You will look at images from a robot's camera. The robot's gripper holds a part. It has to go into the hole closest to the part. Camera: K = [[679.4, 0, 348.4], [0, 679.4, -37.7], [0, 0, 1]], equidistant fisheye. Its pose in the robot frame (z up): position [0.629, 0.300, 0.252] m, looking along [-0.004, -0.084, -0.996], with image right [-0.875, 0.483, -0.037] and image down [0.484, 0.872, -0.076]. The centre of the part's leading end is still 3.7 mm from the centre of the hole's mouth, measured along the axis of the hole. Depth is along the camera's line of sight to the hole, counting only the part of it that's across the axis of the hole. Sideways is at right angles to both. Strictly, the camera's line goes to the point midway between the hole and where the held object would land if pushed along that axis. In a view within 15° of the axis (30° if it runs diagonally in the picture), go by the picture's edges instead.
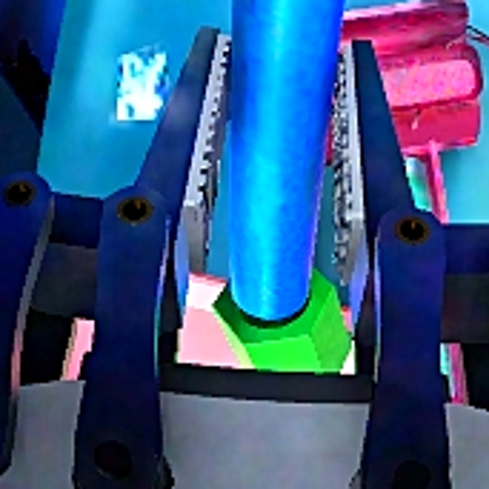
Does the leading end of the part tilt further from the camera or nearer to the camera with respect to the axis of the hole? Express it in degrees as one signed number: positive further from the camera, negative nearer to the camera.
+6
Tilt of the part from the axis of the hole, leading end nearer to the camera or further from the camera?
further
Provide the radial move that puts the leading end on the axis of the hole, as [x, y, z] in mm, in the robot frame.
[-0.1, -0.1, -0.3]
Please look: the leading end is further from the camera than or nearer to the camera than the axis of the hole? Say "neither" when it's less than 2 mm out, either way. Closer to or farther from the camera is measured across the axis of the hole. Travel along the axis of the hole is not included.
neither
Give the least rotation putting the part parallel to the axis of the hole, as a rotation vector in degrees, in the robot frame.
[4, 6, 12]
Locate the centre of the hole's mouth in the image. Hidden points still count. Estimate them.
(272, 296)
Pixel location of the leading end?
(269, 291)
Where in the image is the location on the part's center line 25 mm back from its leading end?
(272, 244)
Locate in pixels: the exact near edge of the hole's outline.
(283, 326)
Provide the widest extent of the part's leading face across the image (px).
75
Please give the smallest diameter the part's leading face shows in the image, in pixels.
59
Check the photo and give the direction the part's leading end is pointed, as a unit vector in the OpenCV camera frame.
[-0.11, 0.88, 0.46]
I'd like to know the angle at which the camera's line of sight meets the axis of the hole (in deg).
38
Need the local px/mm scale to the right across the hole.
3.1
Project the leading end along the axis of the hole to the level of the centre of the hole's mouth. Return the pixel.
(271, 297)
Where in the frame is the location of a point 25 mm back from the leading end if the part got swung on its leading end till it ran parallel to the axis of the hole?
(251, 242)
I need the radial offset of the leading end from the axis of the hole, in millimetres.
0
